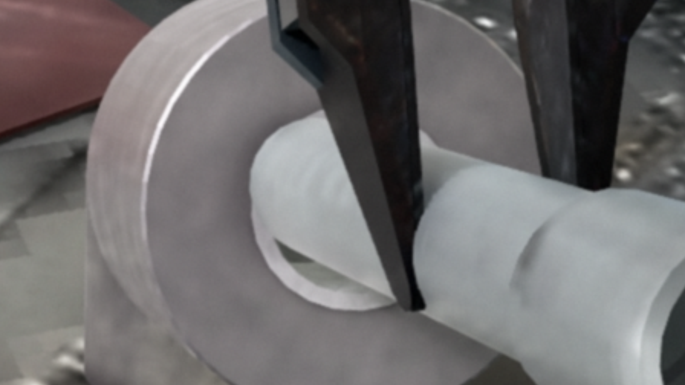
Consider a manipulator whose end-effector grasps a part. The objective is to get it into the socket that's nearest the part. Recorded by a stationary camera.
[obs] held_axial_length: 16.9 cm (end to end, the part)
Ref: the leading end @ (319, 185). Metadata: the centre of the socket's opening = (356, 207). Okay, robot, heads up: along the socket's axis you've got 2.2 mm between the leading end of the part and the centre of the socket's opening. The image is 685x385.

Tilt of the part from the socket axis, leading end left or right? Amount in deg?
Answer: left, 1°
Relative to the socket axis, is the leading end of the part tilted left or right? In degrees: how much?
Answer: left, 1°
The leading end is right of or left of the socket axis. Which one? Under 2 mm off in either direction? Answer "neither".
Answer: left
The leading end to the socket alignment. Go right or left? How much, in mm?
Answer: right, 6.3 mm
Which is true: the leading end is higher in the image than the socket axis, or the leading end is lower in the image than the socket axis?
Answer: higher
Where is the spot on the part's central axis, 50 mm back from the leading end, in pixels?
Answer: (413, 220)
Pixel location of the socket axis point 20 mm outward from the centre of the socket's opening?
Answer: (390, 222)
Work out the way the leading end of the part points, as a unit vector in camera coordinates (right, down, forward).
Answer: [-0.24, -0.10, 0.96]
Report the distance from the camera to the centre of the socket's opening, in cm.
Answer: 41.5 cm
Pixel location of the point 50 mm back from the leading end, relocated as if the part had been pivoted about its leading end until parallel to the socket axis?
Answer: (407, 221)
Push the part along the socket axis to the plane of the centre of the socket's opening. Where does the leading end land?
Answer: (315, 183)
